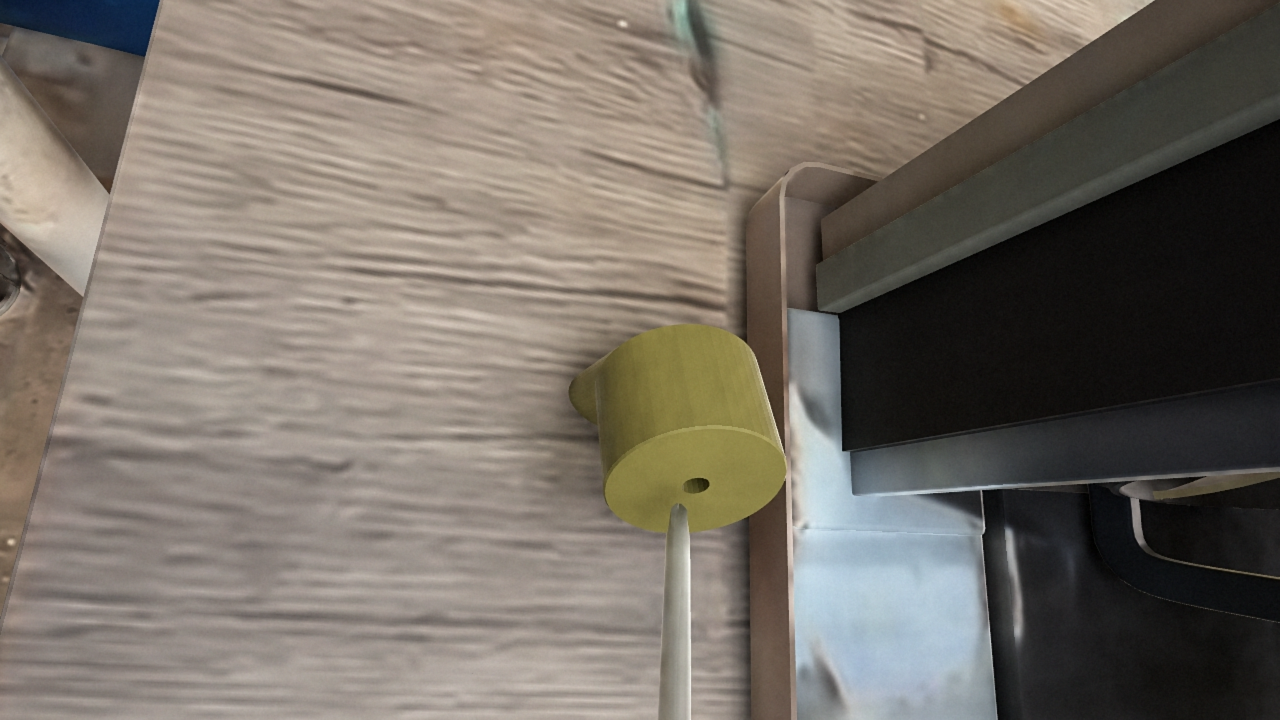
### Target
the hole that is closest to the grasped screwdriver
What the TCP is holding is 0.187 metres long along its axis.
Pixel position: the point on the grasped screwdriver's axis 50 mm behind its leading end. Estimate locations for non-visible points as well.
(675, 686)
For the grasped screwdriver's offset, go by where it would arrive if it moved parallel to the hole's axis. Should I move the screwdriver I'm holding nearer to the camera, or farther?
I should move it nearer.
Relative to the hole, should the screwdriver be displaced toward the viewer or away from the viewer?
Toward the viewer
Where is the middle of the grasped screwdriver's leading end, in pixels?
(678, 505)
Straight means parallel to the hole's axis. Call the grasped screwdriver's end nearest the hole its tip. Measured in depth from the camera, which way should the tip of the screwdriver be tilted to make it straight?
Toward the camera
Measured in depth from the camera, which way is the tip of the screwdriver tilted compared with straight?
Away from the camera
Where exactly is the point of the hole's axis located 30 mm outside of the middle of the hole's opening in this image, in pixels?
(720, 616)
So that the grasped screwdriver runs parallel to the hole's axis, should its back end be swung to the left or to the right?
Right
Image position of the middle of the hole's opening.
(695, 485)
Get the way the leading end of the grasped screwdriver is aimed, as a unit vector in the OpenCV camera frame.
[0.06, -0.38, 0.92]
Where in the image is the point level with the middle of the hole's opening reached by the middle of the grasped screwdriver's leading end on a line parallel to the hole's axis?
(676, 492)
